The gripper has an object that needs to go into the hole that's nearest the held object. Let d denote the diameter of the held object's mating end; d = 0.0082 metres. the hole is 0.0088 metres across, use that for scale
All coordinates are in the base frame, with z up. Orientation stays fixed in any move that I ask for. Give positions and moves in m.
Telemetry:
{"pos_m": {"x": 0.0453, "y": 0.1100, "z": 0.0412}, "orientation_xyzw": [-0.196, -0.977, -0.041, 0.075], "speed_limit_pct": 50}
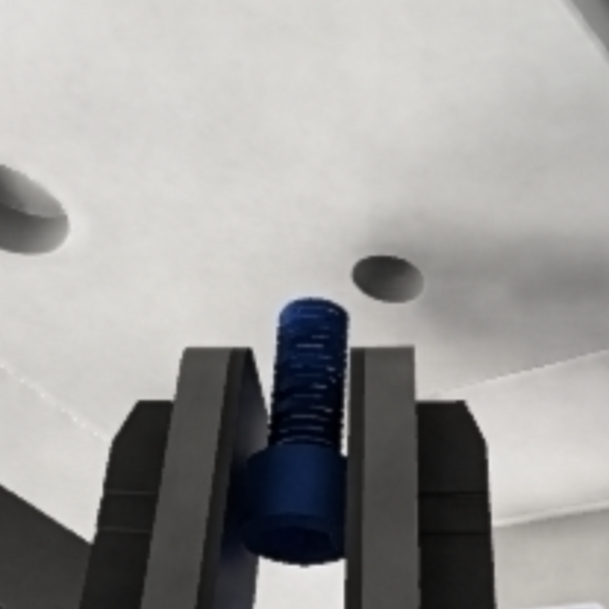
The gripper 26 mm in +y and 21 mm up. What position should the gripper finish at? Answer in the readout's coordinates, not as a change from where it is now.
{"x": 0.0453, "y": 0.1360, "z": 0.0622}
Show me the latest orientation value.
[-0.196, -0.977, -0.041, 0.075]
